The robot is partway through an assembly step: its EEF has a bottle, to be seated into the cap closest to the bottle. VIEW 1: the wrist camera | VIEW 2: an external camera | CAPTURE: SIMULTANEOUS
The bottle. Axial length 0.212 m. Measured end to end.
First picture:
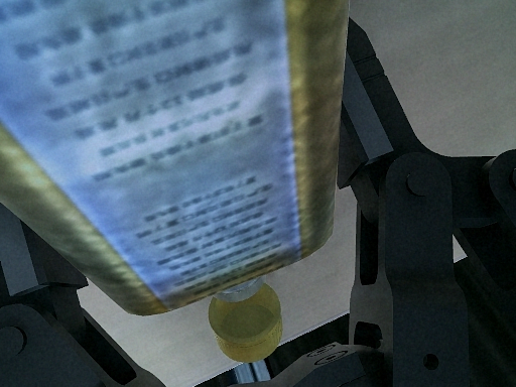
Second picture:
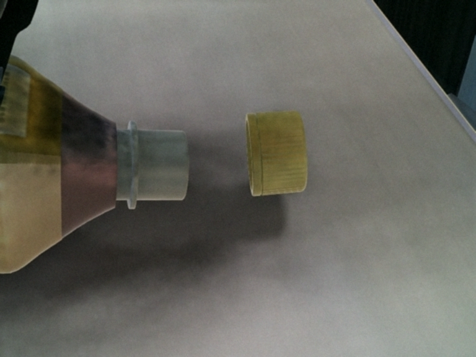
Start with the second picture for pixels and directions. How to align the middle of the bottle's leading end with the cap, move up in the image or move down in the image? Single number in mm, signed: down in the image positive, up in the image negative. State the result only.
-2
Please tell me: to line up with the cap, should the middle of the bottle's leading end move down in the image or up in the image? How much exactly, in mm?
2 mm up
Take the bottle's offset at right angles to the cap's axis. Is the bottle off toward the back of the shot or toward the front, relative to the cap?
Toward the back
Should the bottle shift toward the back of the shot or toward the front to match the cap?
Toward the front
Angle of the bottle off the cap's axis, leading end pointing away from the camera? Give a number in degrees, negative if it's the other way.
12
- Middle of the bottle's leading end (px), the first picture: (234, 270)
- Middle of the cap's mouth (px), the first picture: (244, 309)
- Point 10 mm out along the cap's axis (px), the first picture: (241, 296)
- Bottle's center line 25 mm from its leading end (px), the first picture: (223, 242)
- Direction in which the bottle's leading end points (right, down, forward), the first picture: [0.11, 0.51, 0.85]
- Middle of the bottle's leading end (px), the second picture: (183, 165)
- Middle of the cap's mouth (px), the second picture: (249, 154)
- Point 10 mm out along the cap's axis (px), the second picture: (222, 156)
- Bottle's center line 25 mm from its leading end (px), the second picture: (114, 164)
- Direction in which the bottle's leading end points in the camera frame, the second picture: [0.97, 0.00, 0.24]
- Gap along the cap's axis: 24 mm
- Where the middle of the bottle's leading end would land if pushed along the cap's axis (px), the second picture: (249, 160)
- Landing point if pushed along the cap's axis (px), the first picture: (241, 303)
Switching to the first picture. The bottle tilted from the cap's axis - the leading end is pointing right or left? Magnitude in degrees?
3° right
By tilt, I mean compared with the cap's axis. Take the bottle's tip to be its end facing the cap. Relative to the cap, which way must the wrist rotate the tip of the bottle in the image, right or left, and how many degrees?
Left, 3 degrees
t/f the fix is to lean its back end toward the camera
false
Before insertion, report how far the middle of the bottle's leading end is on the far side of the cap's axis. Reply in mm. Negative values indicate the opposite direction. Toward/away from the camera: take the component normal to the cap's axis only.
3
